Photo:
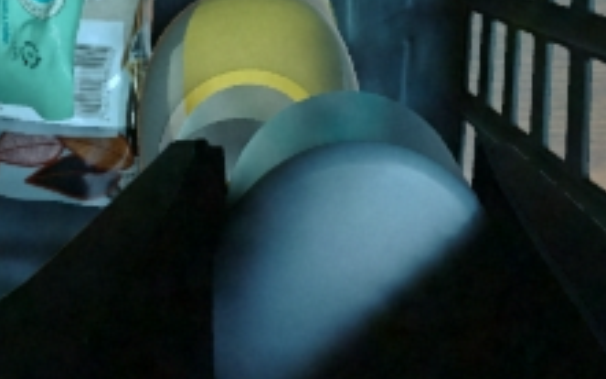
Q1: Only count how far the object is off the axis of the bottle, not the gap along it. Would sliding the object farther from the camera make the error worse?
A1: No
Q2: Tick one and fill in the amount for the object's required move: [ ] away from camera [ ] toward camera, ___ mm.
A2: Away from camera, 5.6 mm
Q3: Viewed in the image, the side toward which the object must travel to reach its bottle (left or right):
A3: Left
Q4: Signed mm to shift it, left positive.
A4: 15.6 mm
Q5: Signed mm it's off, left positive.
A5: -15.6 mm
